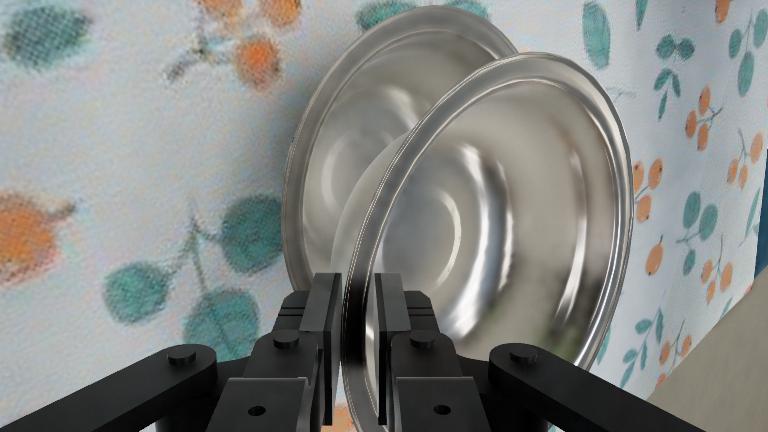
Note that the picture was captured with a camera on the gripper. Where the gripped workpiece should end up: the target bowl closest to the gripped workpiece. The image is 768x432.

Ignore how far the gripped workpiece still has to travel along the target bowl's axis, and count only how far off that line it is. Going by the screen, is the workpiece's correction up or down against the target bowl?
The correction is up on the screen.
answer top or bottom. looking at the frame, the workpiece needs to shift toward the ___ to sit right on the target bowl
top
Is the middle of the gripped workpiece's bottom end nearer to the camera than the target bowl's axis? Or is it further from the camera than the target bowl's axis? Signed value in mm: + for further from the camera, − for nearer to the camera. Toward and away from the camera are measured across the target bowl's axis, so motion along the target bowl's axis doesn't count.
-8
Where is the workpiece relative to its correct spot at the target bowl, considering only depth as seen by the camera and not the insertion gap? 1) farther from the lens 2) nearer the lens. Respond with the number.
2
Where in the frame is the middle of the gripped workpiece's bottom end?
(417, 244)
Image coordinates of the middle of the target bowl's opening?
(436, 194)
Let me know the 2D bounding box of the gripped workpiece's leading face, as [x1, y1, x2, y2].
[336, 145, 483, 340]
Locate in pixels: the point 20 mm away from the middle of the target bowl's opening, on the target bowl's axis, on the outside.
(477, 205)
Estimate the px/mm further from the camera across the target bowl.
1.8
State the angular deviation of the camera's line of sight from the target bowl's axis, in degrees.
47°
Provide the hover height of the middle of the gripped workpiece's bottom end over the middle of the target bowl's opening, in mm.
6 mm
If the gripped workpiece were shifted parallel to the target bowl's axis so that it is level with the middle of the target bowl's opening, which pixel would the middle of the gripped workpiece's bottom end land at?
(406, 240)
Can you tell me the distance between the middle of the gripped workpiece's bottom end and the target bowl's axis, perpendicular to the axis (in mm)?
21 mm
